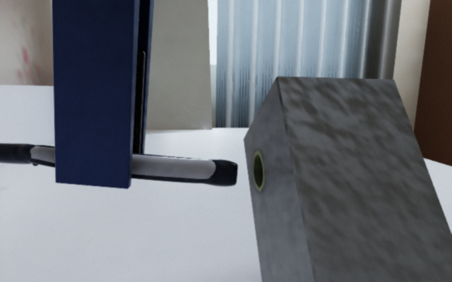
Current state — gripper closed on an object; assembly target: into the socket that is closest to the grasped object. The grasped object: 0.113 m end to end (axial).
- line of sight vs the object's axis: 87 degrees
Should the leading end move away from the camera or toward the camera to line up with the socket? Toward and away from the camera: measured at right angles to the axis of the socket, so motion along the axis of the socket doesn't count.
toward
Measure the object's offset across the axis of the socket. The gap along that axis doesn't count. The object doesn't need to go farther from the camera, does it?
No, it doesn't.
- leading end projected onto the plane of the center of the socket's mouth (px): (254, 173)
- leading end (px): (236, 174)
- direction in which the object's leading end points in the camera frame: [1.00, 0.10, 0.01]
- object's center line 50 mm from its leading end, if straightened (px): (104, 179)
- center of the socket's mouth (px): (258, 170)
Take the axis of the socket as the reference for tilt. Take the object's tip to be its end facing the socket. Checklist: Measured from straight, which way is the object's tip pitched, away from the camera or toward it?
The tip is pitched 10° toward the camera.
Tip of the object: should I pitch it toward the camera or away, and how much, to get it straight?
Away, 10°
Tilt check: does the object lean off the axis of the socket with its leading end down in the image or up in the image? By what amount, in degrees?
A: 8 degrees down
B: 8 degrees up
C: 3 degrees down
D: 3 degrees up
A
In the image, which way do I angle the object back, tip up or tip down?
Tip up
